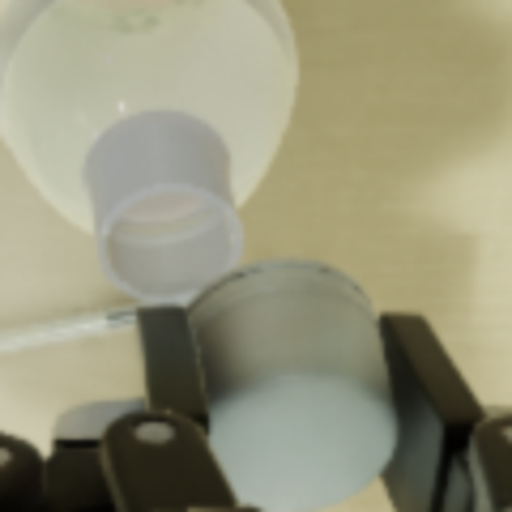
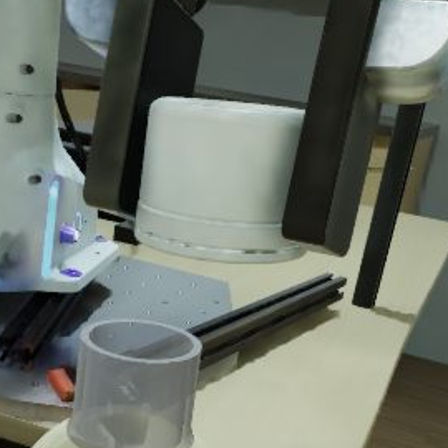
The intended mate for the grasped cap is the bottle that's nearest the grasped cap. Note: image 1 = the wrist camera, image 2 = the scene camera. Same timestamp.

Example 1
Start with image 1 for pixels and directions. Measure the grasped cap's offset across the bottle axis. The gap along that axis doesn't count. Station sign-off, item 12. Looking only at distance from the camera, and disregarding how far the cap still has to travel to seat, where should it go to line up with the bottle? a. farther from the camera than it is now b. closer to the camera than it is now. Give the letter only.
b

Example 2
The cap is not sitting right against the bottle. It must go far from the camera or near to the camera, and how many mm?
Near to the camera, by 4.4 mm.

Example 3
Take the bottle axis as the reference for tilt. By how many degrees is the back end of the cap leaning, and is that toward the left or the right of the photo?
3°, toward the left.

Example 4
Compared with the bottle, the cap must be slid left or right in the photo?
Left
